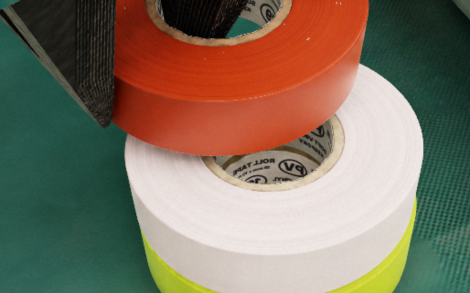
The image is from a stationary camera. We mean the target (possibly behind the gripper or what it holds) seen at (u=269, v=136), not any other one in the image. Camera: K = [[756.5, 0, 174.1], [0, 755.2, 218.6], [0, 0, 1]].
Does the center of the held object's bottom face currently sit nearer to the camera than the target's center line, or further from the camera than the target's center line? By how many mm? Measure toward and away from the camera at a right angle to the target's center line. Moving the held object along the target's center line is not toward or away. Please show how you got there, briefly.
Lower end at (219, 54), target at (269, 136)
Gap along the axis ≈ 6.9 mm
Pushed straight on, it lands at (220, 73)
Its miss has a component of 65.6 px further from the camera
Scale that way ≈ 2.47 px/mm
Offset = 65.6 / 2.47 = 26.6 mm
Answer: 26.6 mm further
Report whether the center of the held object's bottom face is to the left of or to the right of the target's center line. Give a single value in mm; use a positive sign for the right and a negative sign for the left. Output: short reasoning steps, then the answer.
Lower end at (219, 54), target at (269, 136)
Gap along the axis ≈ 6.9 mm
Pushed straight on, it lands at (220, 73)
Its miss has a component of 46.3 px to the left
Scale that way ≈ 3.73 px/mm
Offset = 46.3 / 3.73 = 12.4 mm
Answer: -12.4
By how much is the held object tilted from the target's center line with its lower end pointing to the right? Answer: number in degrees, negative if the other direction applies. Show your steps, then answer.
Lower end at (219, 54)
10 mm back along its center line: (218, 25)
If it were straight, that would be at (216, 23)
The difference has a component of 1.9 px to the right
At about 3.79 px/mm, that's 1.9 / 3.79 = 0.5 mm
Its tail end leans asin(0.5 / 10) = 3° that way, so its lower end points to the left
Answer: -3
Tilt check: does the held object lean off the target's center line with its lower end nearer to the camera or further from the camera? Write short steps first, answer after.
If it were straight, the held object would be seen about 52° from end-on
It's seen about 49° from end-on
Its tail end leans 52 - 49 = 3° nearer to the camera, so its lower end points further from the camera
Answer: further
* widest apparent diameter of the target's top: 301 px
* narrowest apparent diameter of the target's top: 207 px
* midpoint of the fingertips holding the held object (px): (146, 85)
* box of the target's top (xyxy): [124, 44, 423, 254]
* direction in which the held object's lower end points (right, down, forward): [0.06, 0.60, 0.80]
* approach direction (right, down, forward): [0.10, 0.64, 0.76]
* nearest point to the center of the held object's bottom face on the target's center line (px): (269, 116)
